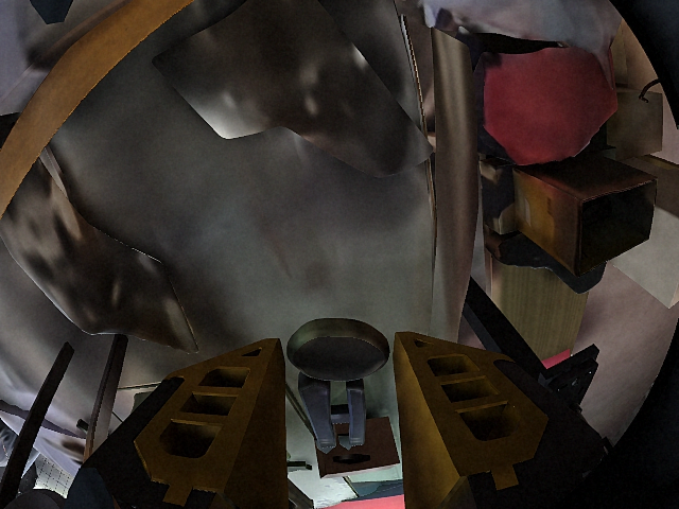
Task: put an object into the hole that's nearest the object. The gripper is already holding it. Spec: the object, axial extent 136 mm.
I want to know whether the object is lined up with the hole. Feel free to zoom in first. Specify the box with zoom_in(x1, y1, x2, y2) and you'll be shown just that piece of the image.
zoom_in(250, 330, 410, 490)
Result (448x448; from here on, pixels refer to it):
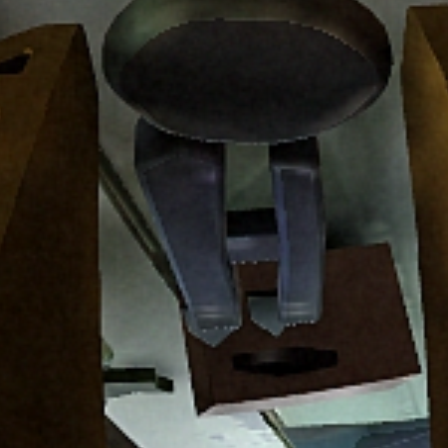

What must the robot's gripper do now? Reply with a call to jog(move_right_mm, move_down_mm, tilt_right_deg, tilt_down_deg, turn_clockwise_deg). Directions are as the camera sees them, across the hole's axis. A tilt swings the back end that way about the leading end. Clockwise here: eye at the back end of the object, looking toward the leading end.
jog(15.9, -0.3, 15, 1, 0)

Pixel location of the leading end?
(245, 340)

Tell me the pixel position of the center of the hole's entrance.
(286, 361)

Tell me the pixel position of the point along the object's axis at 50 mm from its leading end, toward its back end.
(233, 272)

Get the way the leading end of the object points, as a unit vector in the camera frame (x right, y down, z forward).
[0.04, 0.76, 0.64]

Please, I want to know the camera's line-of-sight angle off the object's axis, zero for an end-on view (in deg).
15°

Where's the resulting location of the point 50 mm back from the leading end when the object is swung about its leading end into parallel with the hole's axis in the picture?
(309, 278)

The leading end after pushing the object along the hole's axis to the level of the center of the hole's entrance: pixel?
(223, 360)
